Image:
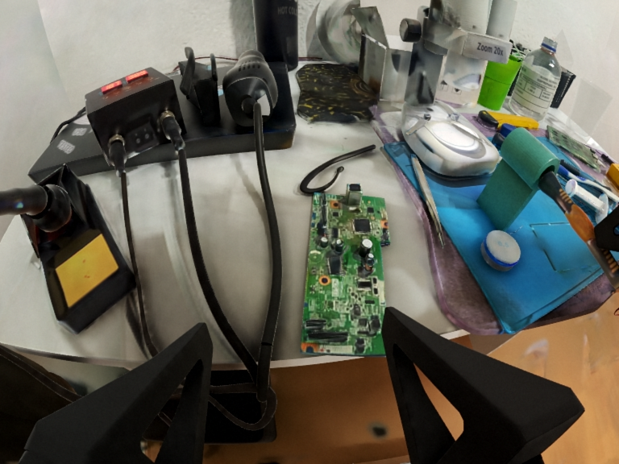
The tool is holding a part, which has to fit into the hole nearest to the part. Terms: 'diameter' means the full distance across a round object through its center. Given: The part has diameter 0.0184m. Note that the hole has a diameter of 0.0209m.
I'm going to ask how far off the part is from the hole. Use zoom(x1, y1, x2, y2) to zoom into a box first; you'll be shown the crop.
zoom(490, 140, 600, 250)
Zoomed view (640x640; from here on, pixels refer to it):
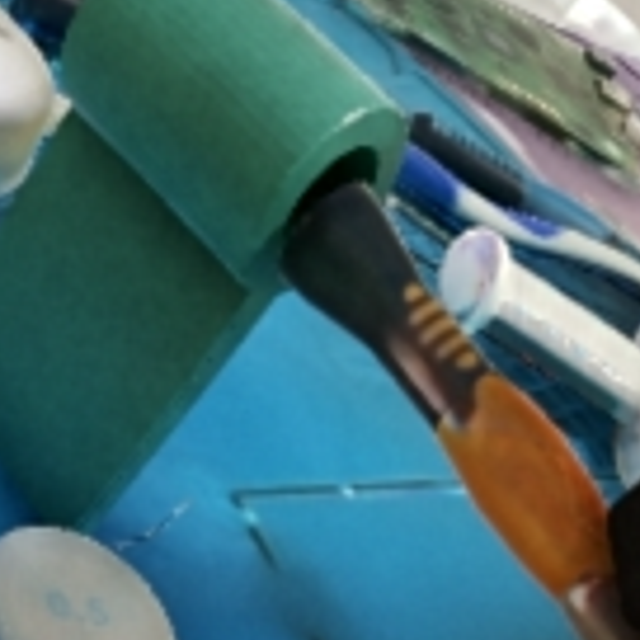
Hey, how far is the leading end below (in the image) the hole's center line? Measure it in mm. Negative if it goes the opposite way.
3.2
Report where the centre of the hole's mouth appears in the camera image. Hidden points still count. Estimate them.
(329, 205)
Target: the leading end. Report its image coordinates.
(315, 222)
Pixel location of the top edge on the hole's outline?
(376, 149)
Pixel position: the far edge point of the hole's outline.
(348, 225)
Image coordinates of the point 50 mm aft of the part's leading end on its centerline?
(542, 504)
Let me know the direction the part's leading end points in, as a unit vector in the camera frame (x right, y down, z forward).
[-0.25, -0.76, 0.60]
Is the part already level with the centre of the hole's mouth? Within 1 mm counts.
Yes
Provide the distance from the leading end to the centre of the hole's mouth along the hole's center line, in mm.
0.7 mm
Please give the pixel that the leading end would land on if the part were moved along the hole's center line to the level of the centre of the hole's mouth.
(312, 218)
